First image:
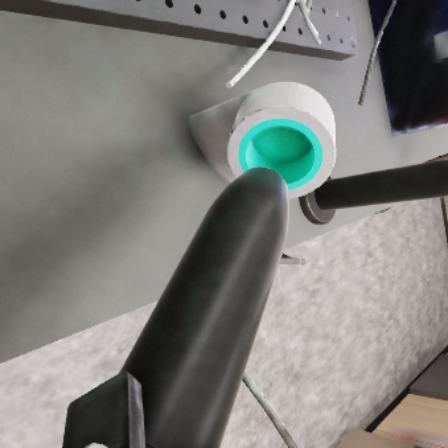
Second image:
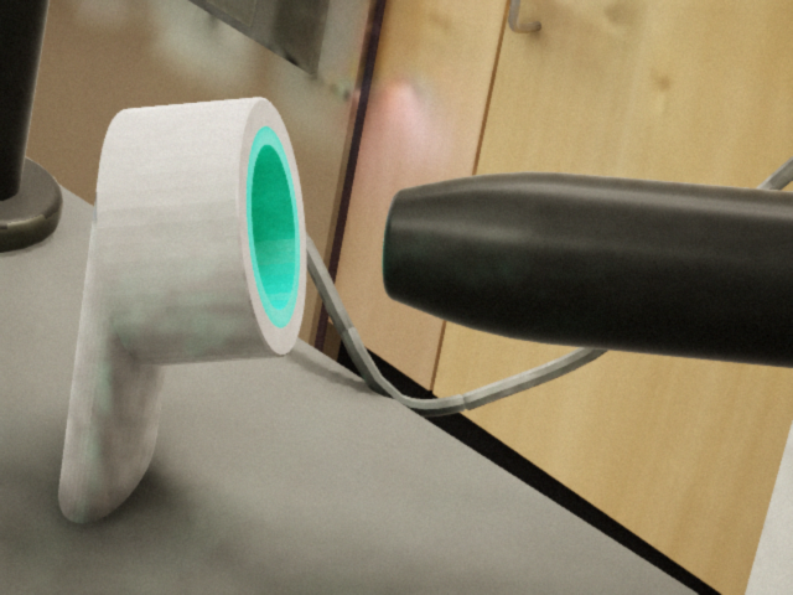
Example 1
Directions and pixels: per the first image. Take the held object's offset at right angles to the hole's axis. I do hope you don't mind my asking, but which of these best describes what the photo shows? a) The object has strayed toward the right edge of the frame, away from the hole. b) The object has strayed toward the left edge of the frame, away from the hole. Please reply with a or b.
b
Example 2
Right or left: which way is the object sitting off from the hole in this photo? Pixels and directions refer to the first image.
left
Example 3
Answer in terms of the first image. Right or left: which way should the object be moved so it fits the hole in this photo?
right
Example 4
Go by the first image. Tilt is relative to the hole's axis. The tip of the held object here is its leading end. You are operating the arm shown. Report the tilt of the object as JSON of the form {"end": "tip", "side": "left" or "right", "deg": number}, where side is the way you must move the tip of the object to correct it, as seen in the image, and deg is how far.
{"end": "tip", "side": "left", "deg": 9}
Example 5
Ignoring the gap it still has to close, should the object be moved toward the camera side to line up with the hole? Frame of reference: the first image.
Yes
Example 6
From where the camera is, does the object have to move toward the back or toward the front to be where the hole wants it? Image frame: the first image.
front
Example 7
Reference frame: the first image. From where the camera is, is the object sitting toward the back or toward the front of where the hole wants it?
back
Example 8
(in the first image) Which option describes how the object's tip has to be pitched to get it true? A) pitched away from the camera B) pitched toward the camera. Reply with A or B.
A
